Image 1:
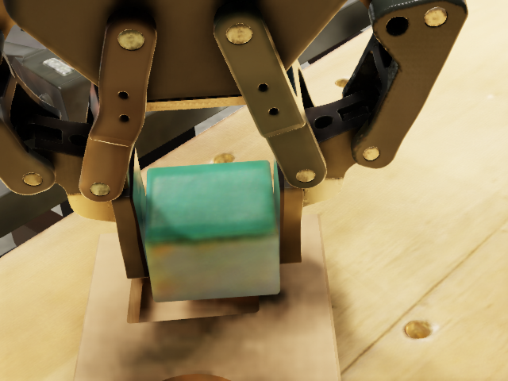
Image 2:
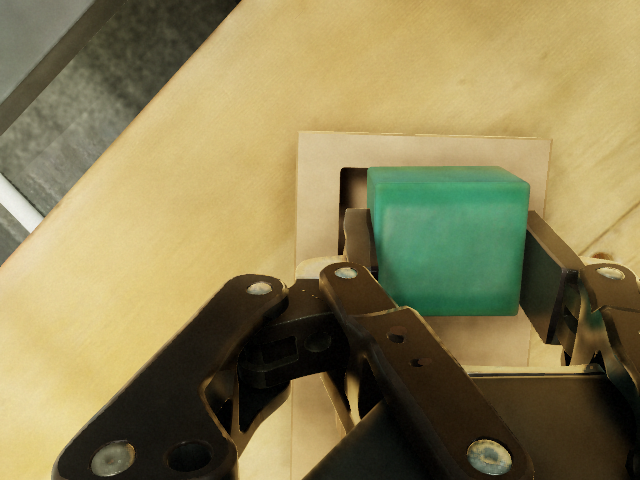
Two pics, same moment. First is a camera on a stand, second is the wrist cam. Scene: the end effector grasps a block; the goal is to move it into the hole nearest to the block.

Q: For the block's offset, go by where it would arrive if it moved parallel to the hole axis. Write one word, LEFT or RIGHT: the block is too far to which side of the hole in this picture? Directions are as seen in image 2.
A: RIGHT
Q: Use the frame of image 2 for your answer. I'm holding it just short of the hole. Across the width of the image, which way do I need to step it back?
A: To the left.
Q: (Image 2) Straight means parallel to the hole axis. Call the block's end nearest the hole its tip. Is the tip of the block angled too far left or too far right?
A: Too far left
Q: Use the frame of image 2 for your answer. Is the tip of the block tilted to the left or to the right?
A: The tip is tilted to the left.
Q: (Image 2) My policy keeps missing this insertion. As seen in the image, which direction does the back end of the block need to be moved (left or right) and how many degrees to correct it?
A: Left, 3 degrees
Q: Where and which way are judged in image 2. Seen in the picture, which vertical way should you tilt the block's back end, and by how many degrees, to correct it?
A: Up, 5°
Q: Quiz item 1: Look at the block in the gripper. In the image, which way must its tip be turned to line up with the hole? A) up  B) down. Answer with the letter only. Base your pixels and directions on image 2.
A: B
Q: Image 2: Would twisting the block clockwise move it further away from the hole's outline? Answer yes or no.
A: No
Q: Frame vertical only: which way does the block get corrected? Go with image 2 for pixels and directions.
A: Toward the bottom
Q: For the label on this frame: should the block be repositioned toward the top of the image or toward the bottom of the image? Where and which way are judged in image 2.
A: Bottom
